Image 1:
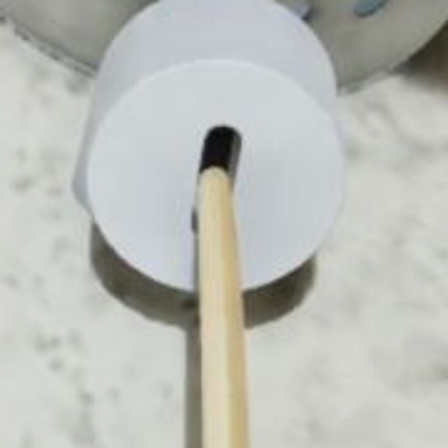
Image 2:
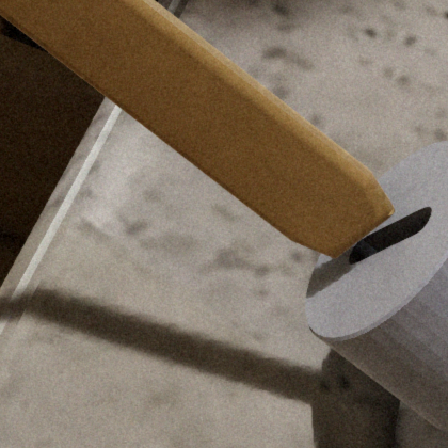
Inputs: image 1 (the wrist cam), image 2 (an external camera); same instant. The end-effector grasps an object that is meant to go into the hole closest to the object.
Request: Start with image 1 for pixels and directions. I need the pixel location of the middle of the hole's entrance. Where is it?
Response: [215, 183]

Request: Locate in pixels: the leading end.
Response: [218, 206]

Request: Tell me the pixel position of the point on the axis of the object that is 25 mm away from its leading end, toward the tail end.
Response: [218, 292]

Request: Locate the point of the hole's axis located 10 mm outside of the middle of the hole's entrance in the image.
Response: [215, 214]

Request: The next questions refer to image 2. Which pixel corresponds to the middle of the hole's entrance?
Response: [389, 235]

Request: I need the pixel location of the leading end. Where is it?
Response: [365, 234]

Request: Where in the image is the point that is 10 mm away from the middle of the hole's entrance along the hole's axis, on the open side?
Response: [346, 200]

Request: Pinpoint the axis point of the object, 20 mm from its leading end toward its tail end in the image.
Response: [276, 161]

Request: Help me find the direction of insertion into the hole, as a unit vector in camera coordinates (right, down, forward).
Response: [0.67, 0.61, 0.43]

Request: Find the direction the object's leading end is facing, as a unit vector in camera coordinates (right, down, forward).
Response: [0.68, 0.61, 0.42]

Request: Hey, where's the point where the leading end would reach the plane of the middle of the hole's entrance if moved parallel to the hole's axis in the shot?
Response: [378, 244]

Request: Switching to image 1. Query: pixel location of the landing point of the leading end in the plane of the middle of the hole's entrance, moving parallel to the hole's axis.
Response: [218, 197]

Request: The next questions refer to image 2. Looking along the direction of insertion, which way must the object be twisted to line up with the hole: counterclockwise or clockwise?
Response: clockwise

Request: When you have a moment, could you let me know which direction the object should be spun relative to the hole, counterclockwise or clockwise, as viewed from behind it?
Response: Clockwise

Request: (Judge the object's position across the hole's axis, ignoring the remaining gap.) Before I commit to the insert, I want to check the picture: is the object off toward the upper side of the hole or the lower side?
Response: It's off toward the lower side in the picture.

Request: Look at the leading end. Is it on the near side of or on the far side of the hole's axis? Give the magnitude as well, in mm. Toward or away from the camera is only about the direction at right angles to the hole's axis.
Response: 1.2 mm to the far side

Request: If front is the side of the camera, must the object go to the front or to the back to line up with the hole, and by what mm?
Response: To the front, 1.2 mm.

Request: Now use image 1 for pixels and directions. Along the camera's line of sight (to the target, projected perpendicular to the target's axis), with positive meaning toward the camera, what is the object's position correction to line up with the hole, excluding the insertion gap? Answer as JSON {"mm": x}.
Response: {"mm": 2.6}

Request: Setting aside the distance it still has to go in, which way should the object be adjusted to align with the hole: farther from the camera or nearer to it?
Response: Nearer
